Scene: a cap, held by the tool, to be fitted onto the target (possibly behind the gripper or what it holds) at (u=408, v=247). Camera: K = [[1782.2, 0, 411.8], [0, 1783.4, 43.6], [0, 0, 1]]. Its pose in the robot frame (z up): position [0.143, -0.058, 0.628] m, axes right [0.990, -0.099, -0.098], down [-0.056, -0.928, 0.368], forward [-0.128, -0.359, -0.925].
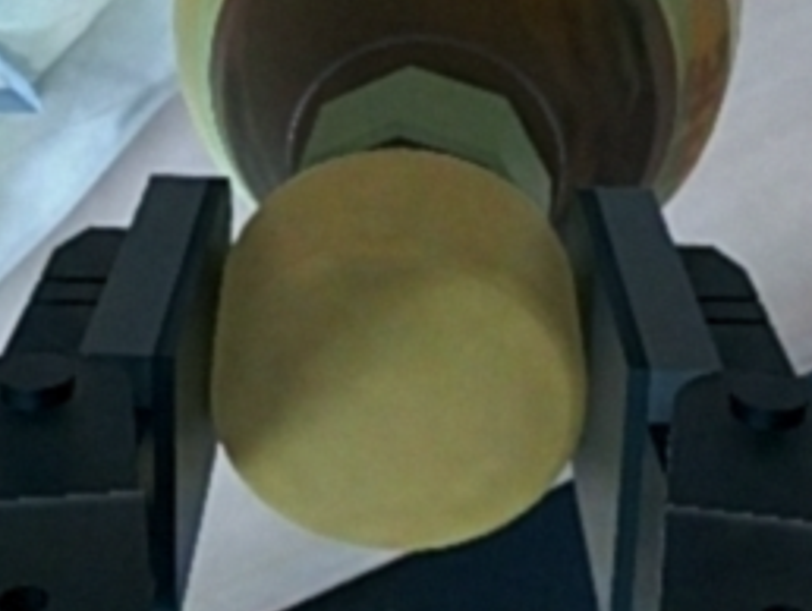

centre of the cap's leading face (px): [397, 297]
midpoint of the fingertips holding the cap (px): [399, 313]
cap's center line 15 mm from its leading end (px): [397, 402]
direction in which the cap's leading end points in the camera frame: [-0.01, -0.43, 0.90]
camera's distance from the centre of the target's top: 16.7 cm
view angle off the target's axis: 29°
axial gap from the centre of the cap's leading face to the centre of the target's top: 10 mm
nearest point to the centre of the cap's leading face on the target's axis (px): [397, 301]
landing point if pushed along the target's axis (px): [408, 243]
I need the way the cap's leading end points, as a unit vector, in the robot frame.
[-0.10, 0.08, -0.99]
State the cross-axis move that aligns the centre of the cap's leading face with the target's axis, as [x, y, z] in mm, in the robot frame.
[-0.1, -0.4, 0.0]
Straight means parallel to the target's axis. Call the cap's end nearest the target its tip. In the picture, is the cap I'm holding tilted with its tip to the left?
Yes
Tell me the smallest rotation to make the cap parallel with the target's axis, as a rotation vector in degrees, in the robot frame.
[-4, -6, 0]
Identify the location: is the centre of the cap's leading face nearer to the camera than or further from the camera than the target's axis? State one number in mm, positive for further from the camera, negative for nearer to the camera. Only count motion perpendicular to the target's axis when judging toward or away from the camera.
0
